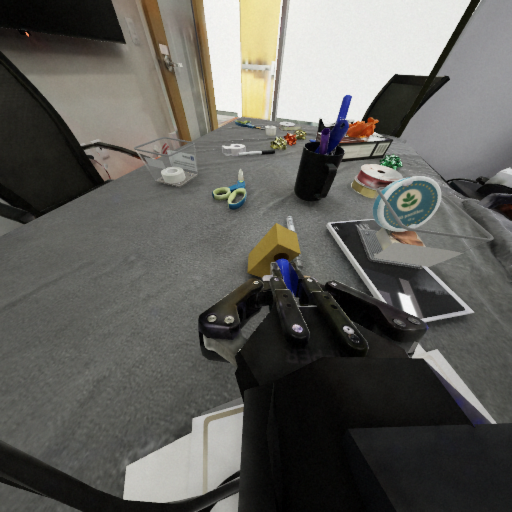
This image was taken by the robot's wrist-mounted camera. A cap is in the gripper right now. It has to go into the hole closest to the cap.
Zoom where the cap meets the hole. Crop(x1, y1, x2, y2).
crop(230, 210, 330, 310)
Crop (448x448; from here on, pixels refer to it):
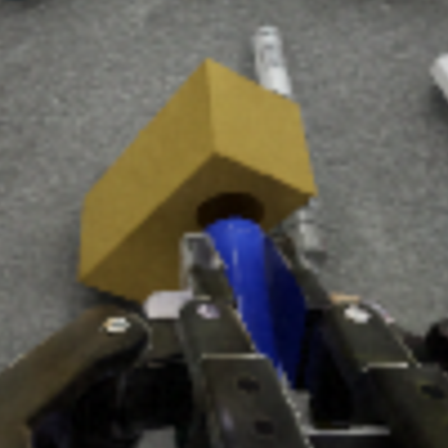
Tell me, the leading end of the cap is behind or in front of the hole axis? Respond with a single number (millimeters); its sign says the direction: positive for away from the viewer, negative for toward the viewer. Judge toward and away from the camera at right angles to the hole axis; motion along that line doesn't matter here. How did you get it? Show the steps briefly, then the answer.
Leading end at (231, 235), hole at (229, 214)
Gap along the axis ≈ 6.0 mm
Pushed straight in, it lands at (229, 218)
Its miss has a component of 4.1 px away from the viewer
Scale that way ≈ 2.13 px/mm
Offset = 4.1 / 2.13 = 1.9 mm
Final answer: 1.9
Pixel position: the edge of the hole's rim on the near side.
(227, 192)
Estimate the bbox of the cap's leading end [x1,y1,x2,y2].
[200, 216, 263, 253]
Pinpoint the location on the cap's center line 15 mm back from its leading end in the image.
(236, 281)
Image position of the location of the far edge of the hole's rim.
(231, 234)
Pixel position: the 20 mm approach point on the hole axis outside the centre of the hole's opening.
(235, 275)
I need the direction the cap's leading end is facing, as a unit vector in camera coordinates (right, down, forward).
[0.01, -0.78, 0.63]
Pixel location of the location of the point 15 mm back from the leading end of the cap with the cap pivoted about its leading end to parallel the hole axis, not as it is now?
(236, 282)
